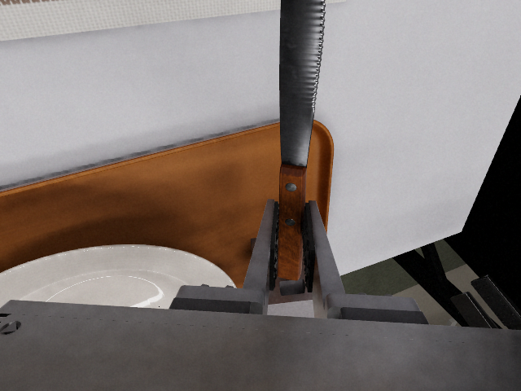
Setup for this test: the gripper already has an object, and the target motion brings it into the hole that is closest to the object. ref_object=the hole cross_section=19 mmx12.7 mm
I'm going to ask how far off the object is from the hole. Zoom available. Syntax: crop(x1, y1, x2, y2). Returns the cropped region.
crop(230, 170, 360, 300)
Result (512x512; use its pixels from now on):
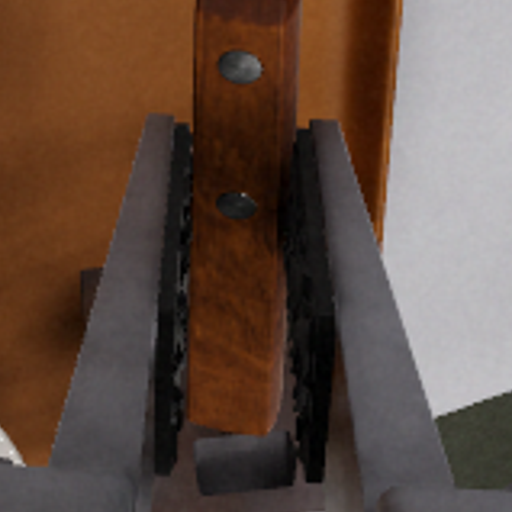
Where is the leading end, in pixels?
[234, 411]
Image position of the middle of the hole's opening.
[246, 462]
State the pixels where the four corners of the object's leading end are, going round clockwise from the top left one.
[197, 382], [281, 396], [273, 442], [187, 427]
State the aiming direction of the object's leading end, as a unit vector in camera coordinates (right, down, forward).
[0.04, 0.72, 0.69]
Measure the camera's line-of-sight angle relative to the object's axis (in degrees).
33
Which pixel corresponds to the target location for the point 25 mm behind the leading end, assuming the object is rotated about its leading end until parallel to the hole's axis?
[229, 315]
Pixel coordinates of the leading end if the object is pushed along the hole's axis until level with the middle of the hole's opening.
[237, 464]
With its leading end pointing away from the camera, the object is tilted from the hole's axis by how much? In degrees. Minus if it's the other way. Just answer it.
6
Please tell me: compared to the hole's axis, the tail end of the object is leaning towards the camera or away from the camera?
towards
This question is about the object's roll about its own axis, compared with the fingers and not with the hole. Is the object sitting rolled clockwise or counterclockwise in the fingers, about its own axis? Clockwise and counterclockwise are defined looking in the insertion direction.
clockwise
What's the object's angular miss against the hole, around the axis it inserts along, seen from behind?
18 degrees clockwise
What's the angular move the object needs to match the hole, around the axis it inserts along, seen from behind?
18 degrees counterclockwise
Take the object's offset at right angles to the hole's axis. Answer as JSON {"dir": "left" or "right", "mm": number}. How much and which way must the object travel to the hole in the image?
{"dir": "right", "mm": 1.6}
